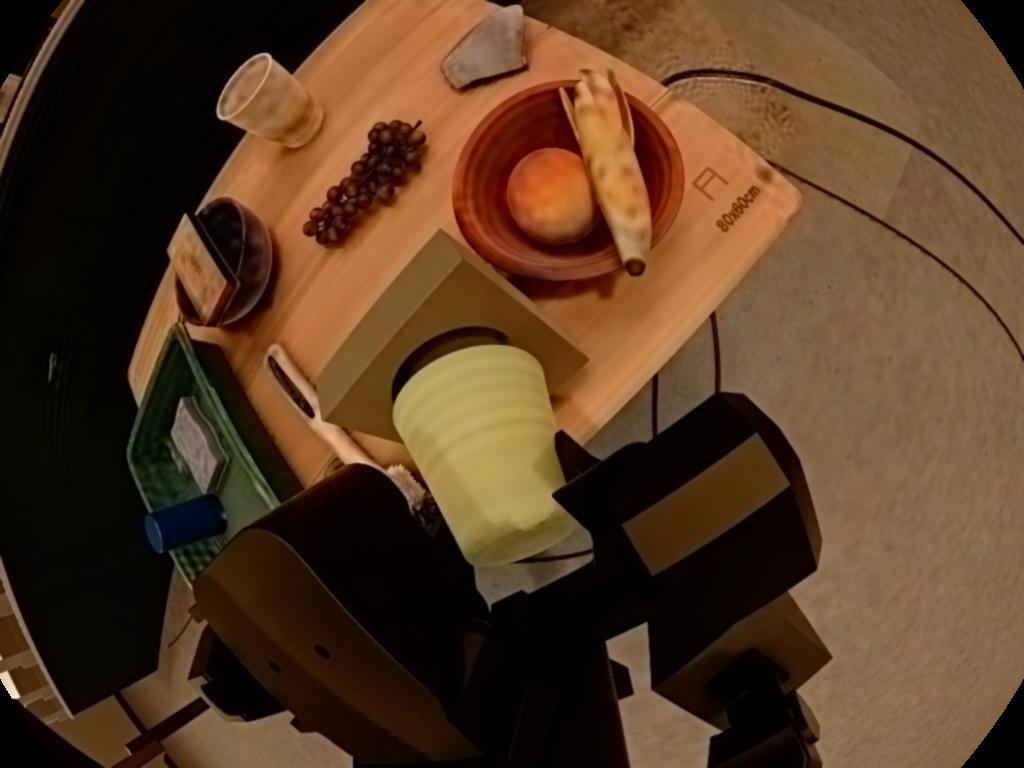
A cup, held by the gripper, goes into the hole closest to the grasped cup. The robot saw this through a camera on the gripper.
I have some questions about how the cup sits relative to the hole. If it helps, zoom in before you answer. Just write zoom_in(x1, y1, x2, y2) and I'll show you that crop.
zoom_in(230, 180, 710, 660)
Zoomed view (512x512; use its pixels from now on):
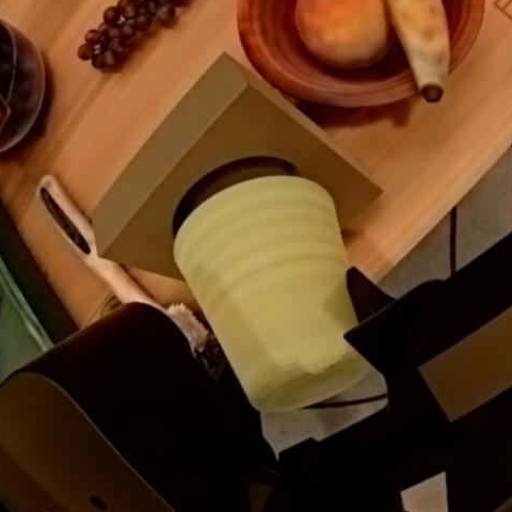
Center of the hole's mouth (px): [242, 214]
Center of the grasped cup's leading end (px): [256, 237]
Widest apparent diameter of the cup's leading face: 168 px
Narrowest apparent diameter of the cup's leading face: 100 px
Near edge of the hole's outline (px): [219, 166]
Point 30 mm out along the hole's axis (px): [262, 254]
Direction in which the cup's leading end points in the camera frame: [-0.35, -0.73, 0.58]
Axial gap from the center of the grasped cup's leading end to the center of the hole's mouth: 33.8 mm
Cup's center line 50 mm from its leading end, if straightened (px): [300, 324]
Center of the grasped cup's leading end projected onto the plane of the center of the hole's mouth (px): [233, 190]

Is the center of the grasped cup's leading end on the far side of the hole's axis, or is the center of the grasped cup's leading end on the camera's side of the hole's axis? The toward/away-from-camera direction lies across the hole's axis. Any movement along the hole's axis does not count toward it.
Camera's side

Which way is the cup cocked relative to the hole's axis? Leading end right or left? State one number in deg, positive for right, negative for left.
5

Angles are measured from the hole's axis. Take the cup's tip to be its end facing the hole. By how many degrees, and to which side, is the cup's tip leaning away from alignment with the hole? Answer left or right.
5 degrees, right
